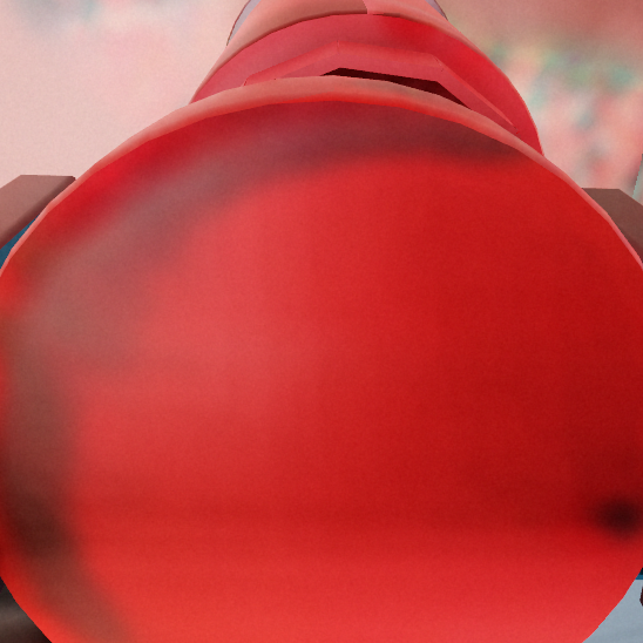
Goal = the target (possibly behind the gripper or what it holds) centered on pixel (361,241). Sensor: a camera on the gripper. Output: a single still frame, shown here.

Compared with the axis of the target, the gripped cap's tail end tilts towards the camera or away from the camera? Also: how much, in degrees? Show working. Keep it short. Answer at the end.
If it were straight, the gripped cap would be seen about 34° from end-on
It's seen about 27° from end-on
Its tail end leans 34 - 27 = 7° towards the camera, so its leading end points away from the camera
Answer: 7° towards
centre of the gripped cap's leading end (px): (327,381)
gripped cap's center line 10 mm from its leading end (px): (327,450)
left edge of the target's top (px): (177,252)
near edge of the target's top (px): (351,54)
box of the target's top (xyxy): [177, 56, 541, 393]
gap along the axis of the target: 27.0 mm
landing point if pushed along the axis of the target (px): (326,242)
